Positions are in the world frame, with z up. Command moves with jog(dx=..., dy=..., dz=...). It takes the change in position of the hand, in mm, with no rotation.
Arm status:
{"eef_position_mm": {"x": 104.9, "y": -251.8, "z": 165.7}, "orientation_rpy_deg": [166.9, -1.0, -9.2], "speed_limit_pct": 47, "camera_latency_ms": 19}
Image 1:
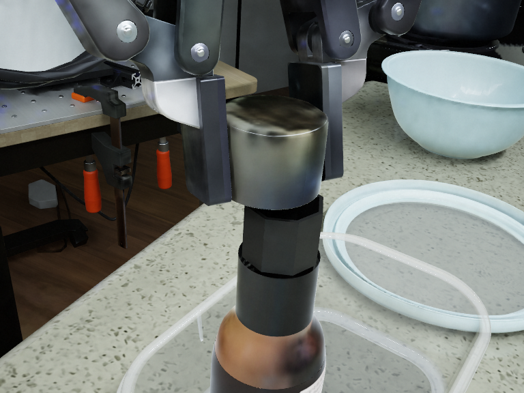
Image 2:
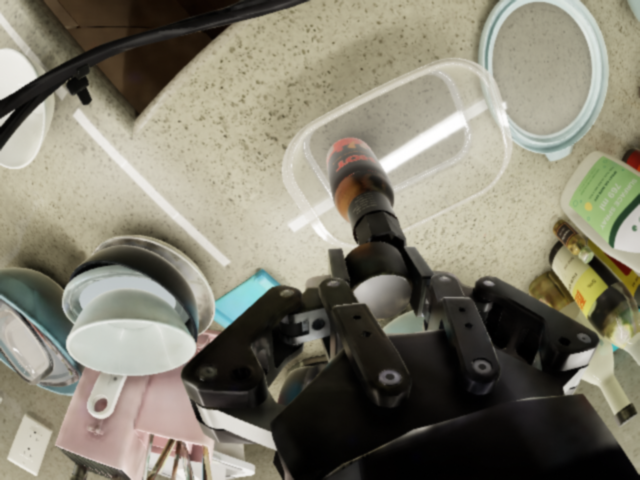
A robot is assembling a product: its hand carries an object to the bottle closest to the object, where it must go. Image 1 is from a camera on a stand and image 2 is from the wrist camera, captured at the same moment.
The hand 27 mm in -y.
jog(dx=0.0, dy=-27.0, dz=0.0)

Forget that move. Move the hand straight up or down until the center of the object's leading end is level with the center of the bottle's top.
jog(dx=0.0, dy=0.0, dz=-9.4)
